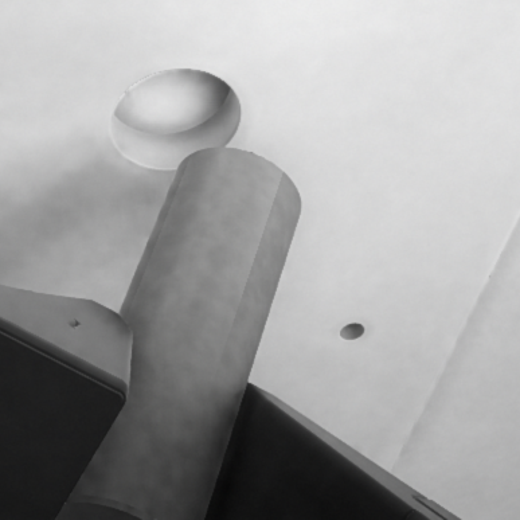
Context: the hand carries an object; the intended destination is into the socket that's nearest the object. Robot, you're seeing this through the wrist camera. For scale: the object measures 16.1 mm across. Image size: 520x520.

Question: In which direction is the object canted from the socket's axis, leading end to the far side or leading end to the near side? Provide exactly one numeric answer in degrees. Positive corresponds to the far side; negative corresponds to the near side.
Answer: 0
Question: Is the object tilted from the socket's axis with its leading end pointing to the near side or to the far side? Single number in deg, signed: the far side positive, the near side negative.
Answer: 0
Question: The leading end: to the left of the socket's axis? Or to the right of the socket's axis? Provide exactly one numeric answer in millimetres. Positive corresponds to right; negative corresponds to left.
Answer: +5.8
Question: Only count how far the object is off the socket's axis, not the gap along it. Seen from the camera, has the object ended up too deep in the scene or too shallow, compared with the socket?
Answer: Too shallow
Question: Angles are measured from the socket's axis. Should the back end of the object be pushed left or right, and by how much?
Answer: Right, 25°
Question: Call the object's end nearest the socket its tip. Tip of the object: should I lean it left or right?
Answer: Left.
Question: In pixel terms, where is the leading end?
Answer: (238, 191)
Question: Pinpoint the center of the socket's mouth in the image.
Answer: (176, 121)
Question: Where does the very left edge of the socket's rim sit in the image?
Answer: (111, 135)
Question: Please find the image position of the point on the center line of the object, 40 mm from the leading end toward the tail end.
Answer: (138, 468)
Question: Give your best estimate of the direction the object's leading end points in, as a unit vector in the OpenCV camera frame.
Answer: [0.25, -0.64, 0.73]
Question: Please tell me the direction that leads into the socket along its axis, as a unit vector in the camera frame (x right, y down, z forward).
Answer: [-0.18, -0.59, 0.78]
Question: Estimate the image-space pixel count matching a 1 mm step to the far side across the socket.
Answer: 5.7
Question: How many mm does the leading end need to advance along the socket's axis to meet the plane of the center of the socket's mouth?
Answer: 17.3 mm
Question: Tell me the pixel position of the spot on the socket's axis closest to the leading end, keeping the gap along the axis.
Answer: (195, 212)
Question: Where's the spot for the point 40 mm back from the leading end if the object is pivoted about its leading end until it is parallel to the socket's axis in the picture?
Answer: (304, 458)
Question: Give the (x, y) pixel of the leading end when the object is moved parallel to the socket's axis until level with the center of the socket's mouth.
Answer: (216, 100)
